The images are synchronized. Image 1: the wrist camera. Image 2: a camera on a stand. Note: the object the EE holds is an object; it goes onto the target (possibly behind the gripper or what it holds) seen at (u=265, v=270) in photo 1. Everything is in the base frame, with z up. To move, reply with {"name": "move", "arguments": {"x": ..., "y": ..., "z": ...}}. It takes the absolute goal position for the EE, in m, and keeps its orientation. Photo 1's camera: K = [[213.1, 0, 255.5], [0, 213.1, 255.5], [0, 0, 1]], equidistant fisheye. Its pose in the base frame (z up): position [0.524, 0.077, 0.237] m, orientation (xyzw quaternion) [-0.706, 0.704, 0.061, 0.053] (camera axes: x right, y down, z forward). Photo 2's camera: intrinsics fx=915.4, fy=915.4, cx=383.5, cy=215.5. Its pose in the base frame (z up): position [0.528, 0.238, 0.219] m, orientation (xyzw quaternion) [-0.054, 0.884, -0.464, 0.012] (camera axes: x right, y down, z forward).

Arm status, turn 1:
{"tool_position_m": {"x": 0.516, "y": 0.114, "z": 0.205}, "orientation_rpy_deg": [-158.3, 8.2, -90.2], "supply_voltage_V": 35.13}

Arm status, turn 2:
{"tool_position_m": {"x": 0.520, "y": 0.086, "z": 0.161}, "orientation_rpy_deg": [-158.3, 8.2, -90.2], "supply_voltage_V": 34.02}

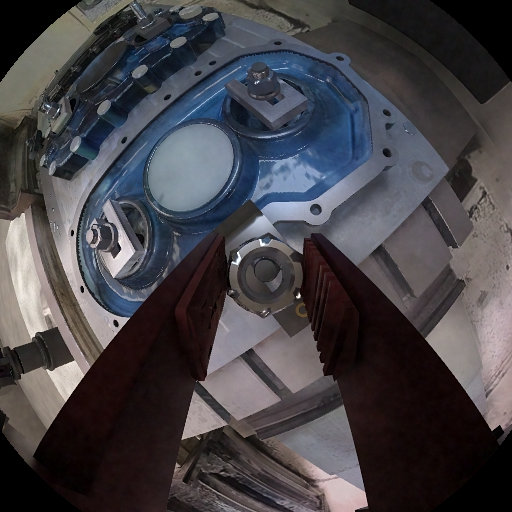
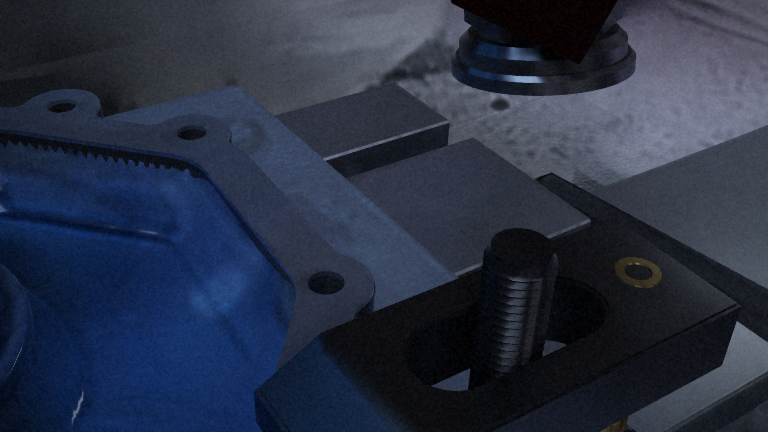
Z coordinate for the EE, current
0.161
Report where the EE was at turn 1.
{"x": 0.516, "y": 0.114, "z": 0.205}
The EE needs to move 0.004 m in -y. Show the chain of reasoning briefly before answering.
Now at {"x": 0.520, "y": 0.086, "z": 0.161}
Move by {"x": 0.000, "y": -0.004, "z": 0.000}
x: 0.520 + 0.000 = 0.520
y: 0.086 - 0.004 = 0.082
z: 0.161 + 0.000 = 0.161
Answer: {"name": "move", "arguments": {"x": 0.520, "y": 0.082, "z": 0.161}}
